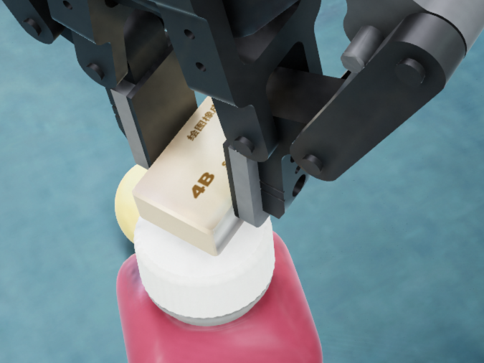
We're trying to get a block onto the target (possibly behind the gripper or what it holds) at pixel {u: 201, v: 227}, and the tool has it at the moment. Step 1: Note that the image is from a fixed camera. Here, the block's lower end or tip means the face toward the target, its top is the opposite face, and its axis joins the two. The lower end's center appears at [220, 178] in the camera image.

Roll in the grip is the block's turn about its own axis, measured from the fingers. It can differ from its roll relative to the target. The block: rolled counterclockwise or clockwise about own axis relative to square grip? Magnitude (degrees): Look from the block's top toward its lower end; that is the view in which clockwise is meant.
0°
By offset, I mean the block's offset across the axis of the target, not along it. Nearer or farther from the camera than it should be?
farther
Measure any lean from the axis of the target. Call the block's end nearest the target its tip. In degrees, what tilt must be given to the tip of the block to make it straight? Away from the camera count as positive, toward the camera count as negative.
-11°
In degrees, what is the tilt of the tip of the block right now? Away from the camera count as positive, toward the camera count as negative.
+11°
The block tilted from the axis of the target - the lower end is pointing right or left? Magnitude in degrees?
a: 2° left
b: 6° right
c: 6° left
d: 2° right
d
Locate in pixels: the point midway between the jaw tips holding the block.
[215, 157]
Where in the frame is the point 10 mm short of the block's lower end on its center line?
[217, 158]
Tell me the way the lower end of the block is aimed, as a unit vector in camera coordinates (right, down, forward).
[0.09, 0.53, 0.84]
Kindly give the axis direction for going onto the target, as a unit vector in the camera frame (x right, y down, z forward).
[0.07, 0.69, 0.72]
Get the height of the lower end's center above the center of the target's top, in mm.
11.0
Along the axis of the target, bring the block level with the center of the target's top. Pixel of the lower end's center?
[223, 204]
